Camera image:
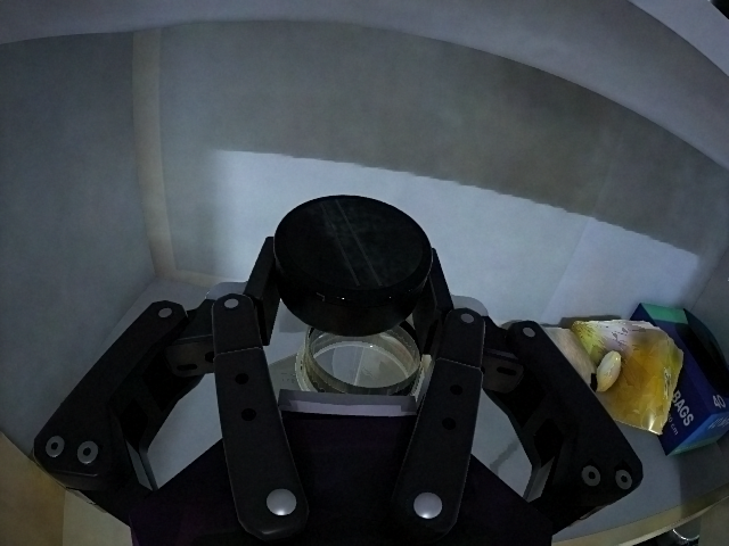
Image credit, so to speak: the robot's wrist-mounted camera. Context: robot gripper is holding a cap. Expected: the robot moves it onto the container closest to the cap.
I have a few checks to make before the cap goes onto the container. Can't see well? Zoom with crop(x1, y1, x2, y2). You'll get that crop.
crop(230, 210, 540, 520)
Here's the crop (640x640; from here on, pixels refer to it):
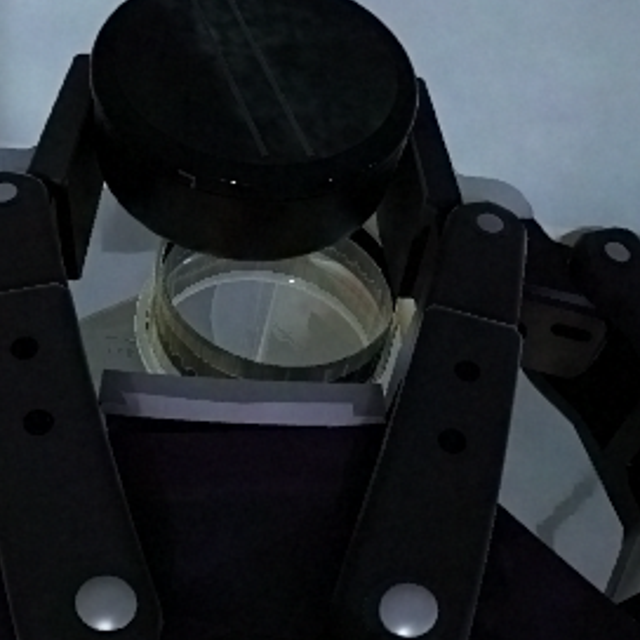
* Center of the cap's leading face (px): (245, 137)
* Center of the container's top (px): (281, 270)
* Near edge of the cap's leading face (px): (218, 260)
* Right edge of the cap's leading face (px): (391, 164)
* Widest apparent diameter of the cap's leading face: 299 px
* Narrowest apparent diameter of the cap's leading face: 218 px
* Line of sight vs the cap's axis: 44°
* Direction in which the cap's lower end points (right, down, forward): [-0.14, 0.69, 0.71]
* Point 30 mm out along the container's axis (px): (308, 144)
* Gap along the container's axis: 22.7 mm
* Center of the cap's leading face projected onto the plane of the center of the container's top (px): (232, 229)
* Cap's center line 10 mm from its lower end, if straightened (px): (252, 90)
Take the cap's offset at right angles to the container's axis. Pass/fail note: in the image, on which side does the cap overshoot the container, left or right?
Left
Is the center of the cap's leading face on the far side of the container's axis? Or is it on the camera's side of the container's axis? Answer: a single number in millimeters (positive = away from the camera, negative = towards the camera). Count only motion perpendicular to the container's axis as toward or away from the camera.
9.2
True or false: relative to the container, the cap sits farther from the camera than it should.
True
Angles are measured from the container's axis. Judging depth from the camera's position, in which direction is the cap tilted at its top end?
Toward the camera's position
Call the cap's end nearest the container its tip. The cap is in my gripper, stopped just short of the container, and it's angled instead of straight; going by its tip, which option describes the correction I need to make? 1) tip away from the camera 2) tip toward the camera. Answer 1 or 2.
2
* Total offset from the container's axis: 14.4 mm
